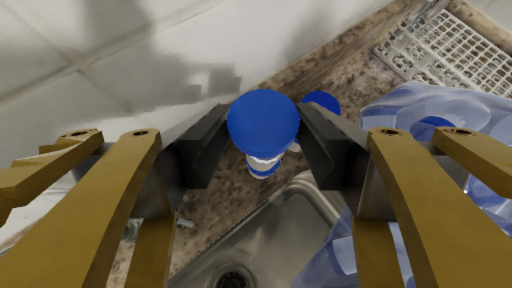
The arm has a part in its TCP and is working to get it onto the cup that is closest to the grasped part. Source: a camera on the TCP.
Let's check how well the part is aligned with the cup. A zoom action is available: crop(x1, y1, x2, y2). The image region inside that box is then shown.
crop(190, 60, 330, 200)
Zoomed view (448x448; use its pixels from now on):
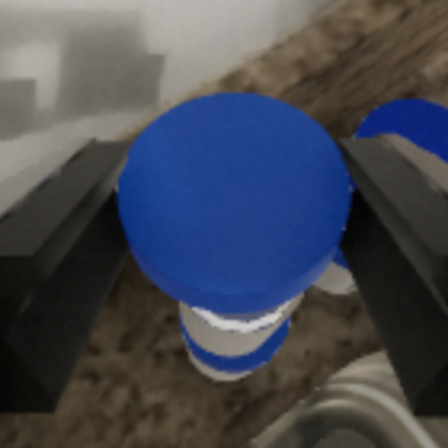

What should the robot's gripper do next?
Swing the part's back end 5.5 degrees to the right and 3.9 degrees toward the viewer, pivoting on its leading end. Shift the part 5.5 mm to the right and 13.1 mm away from the viewer. Then slide it straight on.
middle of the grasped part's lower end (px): [233, 210]
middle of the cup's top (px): [240, 268]
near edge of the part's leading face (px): [206, 310]
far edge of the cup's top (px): [254, 213]
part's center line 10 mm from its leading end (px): [233, 185]
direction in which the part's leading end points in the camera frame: [0.03, 0.40, 0.92]
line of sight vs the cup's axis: 19.2 degrees
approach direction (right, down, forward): [-0.05, 0.31, 0.95]
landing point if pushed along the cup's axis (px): [214, 301]
